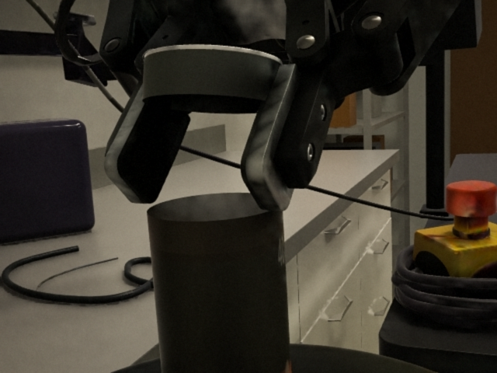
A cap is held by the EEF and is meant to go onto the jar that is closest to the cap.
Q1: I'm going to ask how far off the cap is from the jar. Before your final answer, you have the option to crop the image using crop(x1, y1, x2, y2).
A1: crop(90, 0, 340, 250)
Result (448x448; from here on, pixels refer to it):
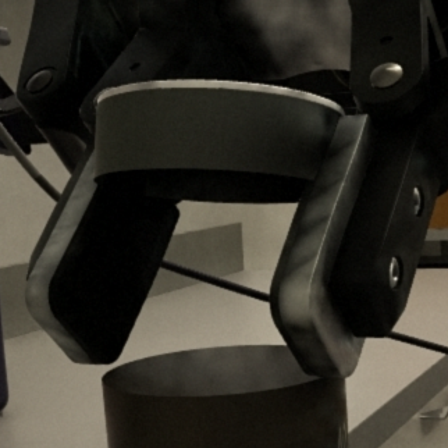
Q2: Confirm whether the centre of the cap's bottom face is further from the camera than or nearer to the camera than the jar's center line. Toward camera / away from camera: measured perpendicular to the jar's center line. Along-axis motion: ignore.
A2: Further
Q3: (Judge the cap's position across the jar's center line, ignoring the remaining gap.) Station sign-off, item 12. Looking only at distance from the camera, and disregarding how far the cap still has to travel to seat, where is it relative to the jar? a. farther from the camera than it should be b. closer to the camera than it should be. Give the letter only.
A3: a
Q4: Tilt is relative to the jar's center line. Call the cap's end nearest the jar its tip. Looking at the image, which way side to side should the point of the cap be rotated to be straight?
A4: Right
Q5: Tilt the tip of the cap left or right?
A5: Right
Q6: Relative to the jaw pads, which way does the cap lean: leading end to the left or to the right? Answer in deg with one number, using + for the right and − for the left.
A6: -1
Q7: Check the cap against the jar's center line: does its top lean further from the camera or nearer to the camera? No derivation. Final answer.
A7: Further
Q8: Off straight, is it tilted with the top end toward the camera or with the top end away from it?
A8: Top away
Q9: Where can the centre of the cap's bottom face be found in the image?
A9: [218, 188]
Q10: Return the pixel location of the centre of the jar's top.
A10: [223, 366]
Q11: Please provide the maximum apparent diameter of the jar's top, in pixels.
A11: 244
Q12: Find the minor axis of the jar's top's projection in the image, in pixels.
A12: 47
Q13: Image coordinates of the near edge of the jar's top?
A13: [224, 393]
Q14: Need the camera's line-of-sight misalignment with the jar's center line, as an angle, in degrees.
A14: 79
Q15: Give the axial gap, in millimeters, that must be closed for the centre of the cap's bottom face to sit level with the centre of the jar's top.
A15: 29 mm
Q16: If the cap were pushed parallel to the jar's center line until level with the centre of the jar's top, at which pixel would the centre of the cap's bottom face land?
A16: [229, 363]
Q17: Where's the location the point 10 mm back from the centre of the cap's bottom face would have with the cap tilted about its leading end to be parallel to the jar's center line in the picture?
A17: [214, 126]
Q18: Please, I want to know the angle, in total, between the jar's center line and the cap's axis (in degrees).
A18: 11
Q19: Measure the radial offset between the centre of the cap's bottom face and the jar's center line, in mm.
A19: 3
